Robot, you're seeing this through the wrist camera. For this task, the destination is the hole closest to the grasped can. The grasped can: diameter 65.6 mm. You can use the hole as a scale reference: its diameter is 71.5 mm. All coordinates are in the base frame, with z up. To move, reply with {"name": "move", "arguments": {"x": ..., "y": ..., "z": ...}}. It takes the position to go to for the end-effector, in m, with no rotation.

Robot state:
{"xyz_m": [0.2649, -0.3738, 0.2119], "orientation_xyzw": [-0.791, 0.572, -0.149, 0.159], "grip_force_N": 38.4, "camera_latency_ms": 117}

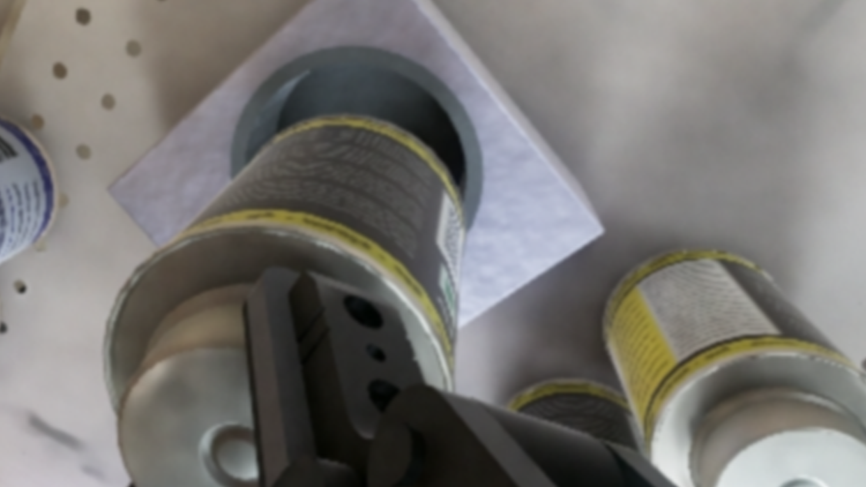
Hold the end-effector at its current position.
{"name": "move", "arguments": {"x": 0.2649, "y": -0.3738, "z": 0.2119}}
